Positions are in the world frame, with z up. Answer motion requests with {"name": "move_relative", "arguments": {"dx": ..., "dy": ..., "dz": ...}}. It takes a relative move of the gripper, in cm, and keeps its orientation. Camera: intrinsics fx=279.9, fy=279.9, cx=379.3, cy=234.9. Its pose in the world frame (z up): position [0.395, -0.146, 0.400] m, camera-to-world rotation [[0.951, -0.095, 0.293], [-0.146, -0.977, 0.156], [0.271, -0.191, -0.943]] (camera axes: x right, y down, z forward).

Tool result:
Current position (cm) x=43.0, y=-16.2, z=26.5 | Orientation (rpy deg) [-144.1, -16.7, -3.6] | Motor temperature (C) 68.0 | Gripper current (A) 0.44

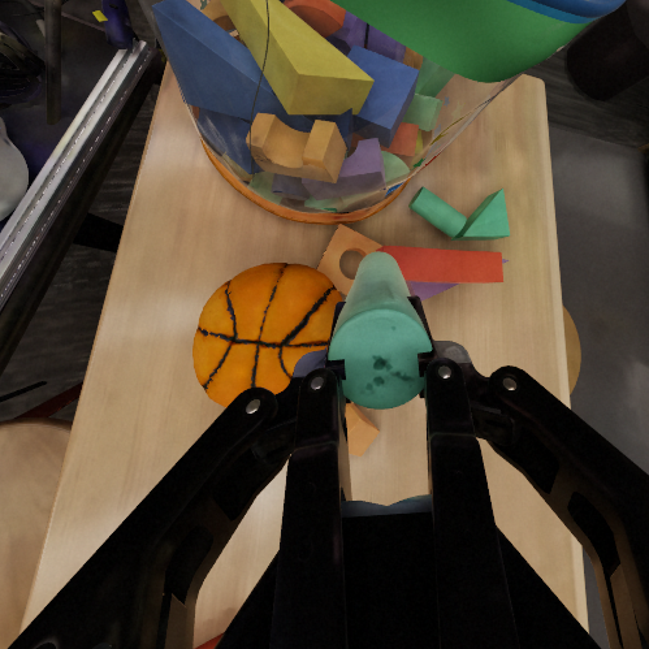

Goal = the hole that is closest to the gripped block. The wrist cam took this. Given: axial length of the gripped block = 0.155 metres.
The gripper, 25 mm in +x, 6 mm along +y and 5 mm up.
{"name": "move_relative", "arguments": {"dx": 2.5, "dy": 0.6, "dz": 0.5}}

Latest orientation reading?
[-144.1, -16.7, -3.6]
